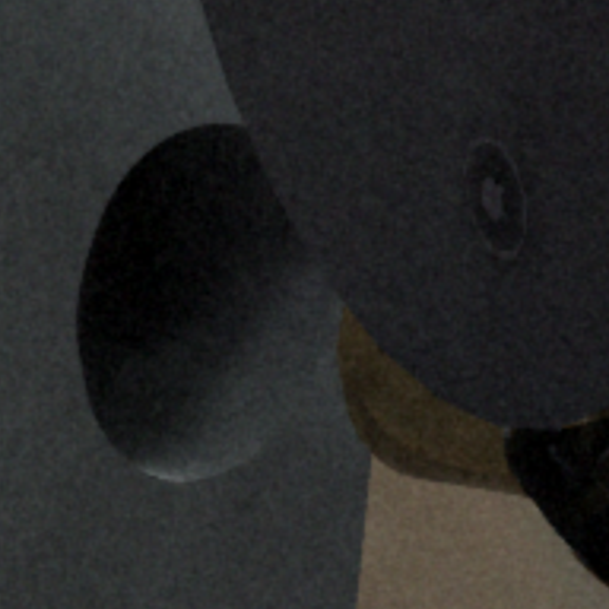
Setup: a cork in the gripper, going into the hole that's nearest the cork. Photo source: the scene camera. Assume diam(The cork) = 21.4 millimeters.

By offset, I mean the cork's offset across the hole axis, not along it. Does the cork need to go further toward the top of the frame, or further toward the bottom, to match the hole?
Further toward the bottom

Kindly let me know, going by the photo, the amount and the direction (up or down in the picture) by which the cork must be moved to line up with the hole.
Down, 1 mm

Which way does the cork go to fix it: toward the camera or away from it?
Toward the camera, 5 mm.

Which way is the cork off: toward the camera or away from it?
Away from the camera, 5 mm.

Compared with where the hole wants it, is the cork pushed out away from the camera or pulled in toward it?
Pushed out

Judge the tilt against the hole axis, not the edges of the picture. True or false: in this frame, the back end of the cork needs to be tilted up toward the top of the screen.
True

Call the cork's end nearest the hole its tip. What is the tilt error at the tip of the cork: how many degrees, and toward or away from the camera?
6° away from the camera

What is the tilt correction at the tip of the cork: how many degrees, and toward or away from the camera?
6° toward the camera

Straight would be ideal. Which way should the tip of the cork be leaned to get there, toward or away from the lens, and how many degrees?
Toward the lens, 6°
